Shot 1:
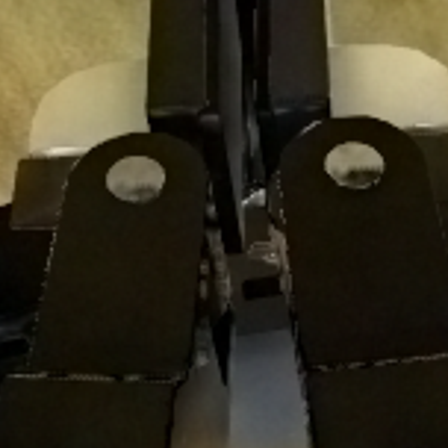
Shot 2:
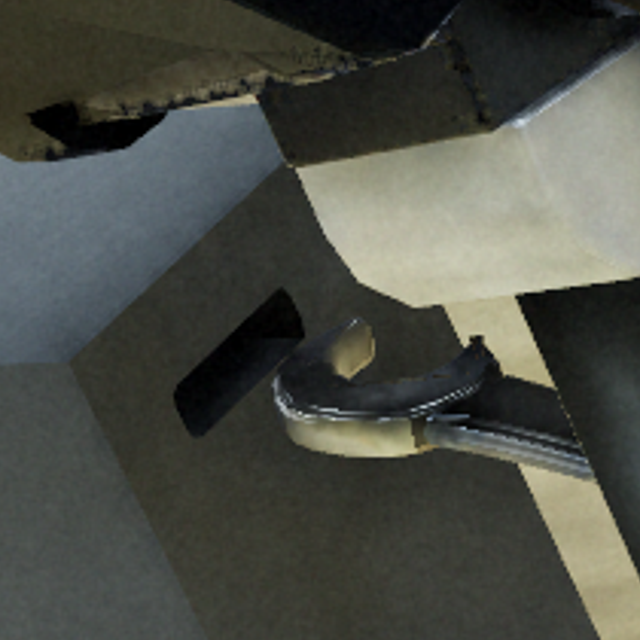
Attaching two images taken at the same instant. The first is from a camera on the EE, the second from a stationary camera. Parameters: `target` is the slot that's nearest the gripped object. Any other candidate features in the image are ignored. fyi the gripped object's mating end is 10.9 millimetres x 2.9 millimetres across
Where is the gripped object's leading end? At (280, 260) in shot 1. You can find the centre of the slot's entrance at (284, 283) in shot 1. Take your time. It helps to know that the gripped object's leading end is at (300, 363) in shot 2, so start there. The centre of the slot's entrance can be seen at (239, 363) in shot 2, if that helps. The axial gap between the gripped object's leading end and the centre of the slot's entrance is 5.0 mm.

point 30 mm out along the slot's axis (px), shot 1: (250, 129)
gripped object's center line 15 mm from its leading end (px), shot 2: (499, 418)
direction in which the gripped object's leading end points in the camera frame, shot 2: [-0.75, -0.24, 0.62]
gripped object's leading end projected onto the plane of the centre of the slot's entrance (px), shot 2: (239, 365)
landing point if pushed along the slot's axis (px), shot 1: (285, 283)

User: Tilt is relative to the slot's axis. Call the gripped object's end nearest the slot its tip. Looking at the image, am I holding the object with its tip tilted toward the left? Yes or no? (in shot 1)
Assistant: Yes

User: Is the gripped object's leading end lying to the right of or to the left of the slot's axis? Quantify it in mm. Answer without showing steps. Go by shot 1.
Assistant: right, 0.1 mm

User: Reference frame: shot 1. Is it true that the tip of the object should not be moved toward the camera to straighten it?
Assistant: Yes

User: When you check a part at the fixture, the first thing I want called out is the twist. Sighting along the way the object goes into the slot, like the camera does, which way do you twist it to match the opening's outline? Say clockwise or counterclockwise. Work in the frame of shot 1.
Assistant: counterclockwise

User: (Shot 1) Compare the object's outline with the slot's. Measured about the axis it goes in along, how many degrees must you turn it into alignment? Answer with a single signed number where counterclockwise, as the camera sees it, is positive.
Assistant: +2 degrees

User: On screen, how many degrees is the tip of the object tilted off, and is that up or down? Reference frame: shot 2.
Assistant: 13°, up

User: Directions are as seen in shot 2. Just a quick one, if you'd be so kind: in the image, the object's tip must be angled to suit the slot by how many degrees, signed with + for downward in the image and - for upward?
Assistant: +13°
